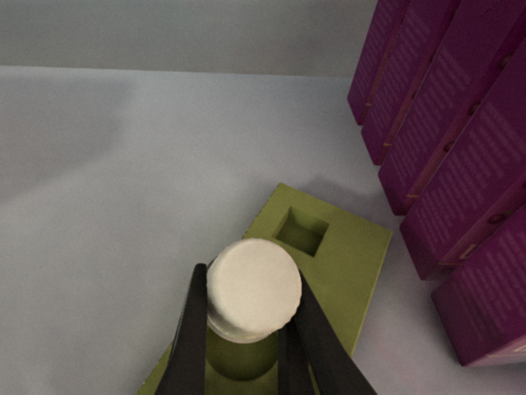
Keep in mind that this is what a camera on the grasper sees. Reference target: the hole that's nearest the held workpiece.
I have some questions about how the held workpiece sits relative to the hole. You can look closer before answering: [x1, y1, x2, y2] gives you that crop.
[130, 185, 340, 395]
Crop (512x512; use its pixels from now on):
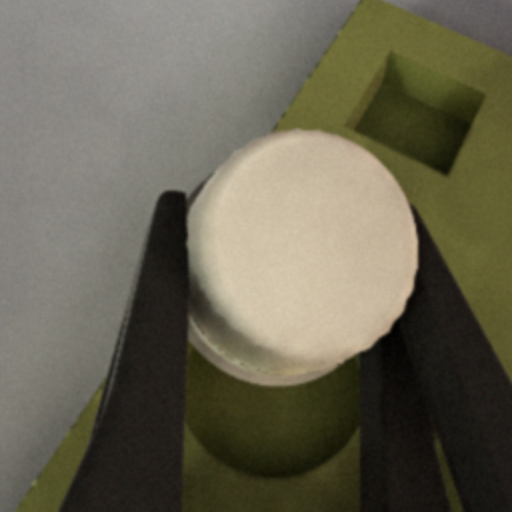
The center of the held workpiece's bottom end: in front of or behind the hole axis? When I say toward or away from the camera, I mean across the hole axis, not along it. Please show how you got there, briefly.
Lower end at (275, 266), hole at (274, 369)
Gap along the axis ≈ 30.6 mm
Pushed straight in, it lands at (267, 341)
Its miss has a component of 27.1 px away from the viewer
Scale that way ≈ 5.86 px/mm
Offset = 27.1 / 5.86 = 4.6 mm
Final answer: Behind
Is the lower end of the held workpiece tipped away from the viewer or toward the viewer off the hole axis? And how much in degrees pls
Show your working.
Lower end at (275, 266)
20 mm back along its center line: (314, 237)
If it were straight, that would be at (282, 199)
The difference has a component of 29.8 px toward the viewer
At about 7.09 px/mm, that's 29.8 / 7.09 = 4.2 mm
Its top leans asin(4.2 / 20) = 12° that way, so its lower end points away from the viewer
Final answer: 12 degrees away
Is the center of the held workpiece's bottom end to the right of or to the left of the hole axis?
Left
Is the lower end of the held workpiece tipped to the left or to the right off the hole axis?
Left
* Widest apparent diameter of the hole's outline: 202 px
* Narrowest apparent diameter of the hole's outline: 195 px
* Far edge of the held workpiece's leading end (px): (293, 161)
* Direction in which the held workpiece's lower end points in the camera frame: [-0.30, 0.42, 0.86]
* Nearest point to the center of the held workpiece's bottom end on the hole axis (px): (284, 297)
